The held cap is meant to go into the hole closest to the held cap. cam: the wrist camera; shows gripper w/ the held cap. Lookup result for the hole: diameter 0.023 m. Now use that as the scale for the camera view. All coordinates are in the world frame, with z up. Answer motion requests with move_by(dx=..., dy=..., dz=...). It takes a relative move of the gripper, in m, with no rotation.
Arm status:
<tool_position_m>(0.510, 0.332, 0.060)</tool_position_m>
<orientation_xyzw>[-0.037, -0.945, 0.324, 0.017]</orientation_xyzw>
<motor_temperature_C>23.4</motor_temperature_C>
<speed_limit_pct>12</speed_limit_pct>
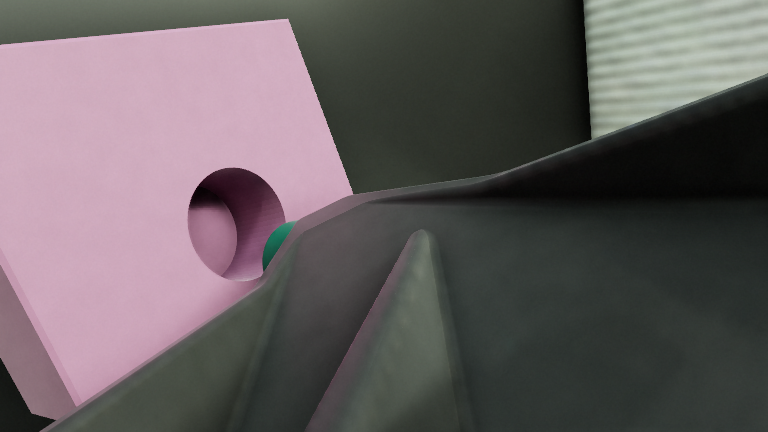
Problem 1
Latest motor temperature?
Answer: 23.4 C
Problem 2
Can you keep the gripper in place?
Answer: move_by(dx=0.000, dy=0.000, dz=0.000)
